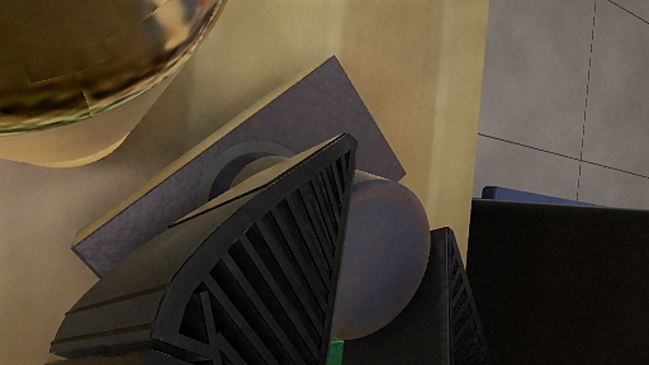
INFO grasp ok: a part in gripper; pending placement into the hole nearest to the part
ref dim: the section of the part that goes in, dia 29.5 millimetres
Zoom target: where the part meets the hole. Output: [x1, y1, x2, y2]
[120, 70, 400, 350]
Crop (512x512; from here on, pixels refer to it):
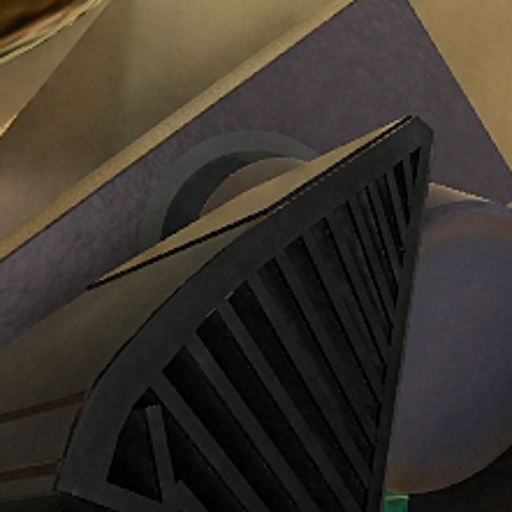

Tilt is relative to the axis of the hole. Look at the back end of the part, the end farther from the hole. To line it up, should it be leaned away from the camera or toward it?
Toward it

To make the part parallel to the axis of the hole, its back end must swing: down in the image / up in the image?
Up

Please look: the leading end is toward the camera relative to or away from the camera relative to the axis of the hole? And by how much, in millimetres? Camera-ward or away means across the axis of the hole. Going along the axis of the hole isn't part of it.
Toward, 2 mm

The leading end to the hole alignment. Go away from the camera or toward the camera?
Away

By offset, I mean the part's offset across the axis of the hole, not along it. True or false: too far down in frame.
False

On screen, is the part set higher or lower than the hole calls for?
higher

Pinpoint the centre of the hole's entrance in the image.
(257, 246)

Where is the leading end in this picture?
(275, 243)

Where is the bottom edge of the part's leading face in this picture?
(252, 326)

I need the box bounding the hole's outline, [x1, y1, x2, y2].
[160, 150, 343, 343]

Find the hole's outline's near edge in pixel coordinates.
(160, 230)

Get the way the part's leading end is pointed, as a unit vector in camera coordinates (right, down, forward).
[-0.52, -0.23, 0.82]

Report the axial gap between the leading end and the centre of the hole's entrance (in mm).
14 mm

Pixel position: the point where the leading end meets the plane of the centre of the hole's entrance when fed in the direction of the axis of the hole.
(244, 238)
